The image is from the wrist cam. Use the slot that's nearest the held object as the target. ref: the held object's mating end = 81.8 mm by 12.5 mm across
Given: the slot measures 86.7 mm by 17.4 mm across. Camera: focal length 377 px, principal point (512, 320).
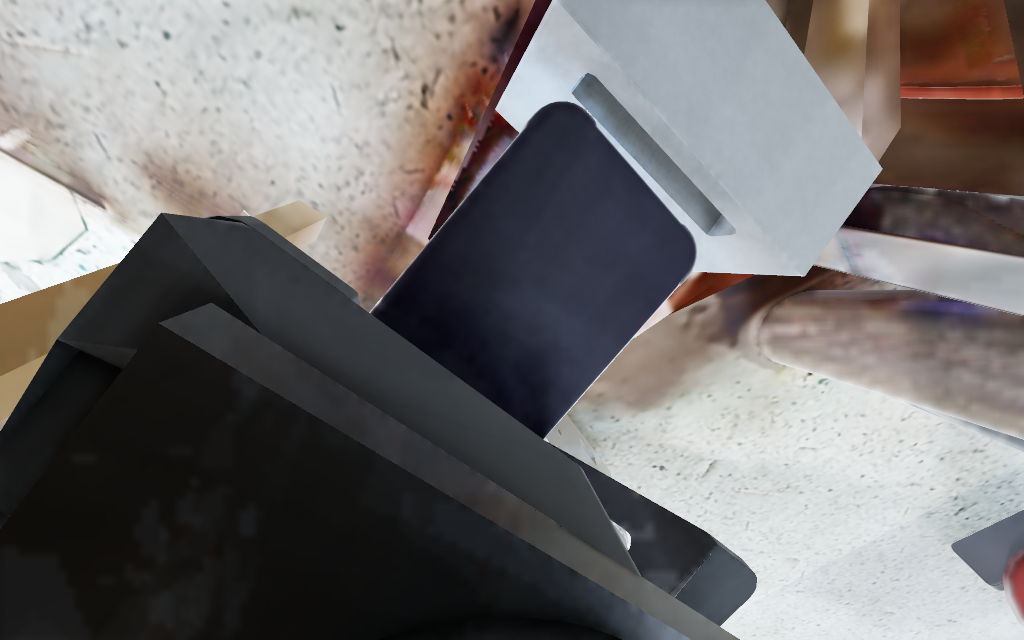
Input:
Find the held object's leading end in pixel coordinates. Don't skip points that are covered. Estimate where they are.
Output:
(636, 176)
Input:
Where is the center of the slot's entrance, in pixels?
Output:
(656, 164)
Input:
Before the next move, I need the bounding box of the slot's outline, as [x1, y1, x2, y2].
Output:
[568, 68, 740, 236]
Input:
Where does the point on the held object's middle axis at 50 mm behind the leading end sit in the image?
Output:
(545, 282)
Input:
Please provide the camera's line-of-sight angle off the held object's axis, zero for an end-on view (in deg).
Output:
66°
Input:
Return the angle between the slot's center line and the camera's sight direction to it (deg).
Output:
59°
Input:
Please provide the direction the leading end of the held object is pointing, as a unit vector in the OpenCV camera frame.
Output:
[0.65, -0.76, -0.04]
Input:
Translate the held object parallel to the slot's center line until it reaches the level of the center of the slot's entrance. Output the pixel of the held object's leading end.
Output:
(661, 144)
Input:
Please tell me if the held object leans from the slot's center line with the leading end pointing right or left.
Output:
Right
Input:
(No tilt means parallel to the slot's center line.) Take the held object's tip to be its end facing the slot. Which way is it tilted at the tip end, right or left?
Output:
right
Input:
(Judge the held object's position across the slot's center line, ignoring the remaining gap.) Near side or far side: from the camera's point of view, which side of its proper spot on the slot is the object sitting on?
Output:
Near side
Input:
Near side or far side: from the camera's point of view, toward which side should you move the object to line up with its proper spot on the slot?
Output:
Far side
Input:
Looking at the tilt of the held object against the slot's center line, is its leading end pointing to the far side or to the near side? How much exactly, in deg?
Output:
Near side, 3°
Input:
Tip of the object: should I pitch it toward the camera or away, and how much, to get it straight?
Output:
Away, 3°
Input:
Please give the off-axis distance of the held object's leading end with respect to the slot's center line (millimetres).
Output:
12.4 mm
